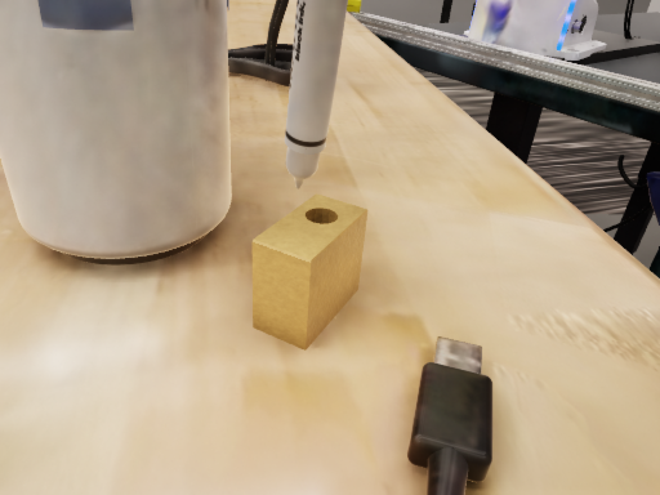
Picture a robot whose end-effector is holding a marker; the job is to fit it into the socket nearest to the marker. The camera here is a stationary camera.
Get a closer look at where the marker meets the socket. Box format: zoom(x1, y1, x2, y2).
zoom(220, 90, 410, 280)
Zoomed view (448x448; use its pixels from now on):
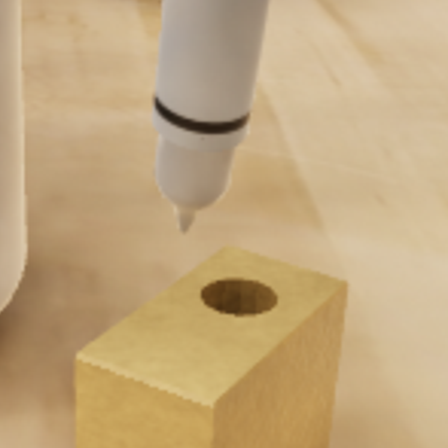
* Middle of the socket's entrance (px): [239, 296]
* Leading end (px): [183, 231]
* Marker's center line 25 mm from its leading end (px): [211, 39]
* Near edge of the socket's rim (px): [239, 316]
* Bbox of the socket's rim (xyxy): [200, 278, 277, 315]
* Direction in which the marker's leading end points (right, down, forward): [-0.16, 0.70, 0.69]
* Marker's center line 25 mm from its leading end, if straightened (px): [192, 16]
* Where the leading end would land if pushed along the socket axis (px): [181, 291]
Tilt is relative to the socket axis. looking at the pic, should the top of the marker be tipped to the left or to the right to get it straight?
left
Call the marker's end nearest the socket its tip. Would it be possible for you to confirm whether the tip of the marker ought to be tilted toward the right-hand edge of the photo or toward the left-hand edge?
It ought to be tilted toward the right-hand edge.
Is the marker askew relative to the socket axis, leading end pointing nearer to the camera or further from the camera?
Further
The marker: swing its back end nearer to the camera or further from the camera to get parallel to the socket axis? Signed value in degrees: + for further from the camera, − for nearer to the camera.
13
